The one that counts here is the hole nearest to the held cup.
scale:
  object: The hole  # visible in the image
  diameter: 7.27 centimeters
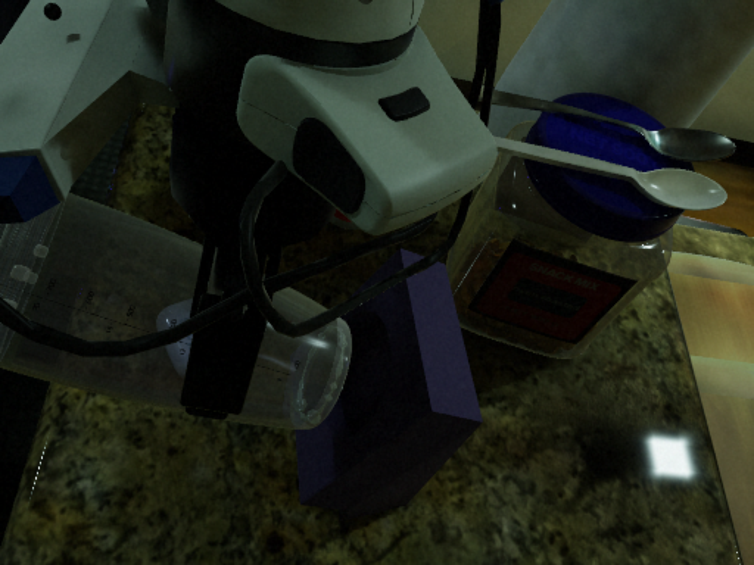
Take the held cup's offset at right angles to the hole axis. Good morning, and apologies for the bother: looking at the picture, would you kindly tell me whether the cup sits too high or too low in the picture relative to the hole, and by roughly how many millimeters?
Too low, by 5.0 mm
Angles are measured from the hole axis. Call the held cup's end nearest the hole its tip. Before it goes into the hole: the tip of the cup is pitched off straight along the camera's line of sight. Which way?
Toward the lens
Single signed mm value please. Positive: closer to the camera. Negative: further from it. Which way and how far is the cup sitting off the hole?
-11.7
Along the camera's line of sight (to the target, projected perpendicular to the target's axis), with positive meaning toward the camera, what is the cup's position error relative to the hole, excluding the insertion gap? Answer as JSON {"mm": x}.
{"mm": -11.7}
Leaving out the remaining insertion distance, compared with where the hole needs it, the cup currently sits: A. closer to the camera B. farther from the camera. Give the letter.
B
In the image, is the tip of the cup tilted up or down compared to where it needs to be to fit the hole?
down
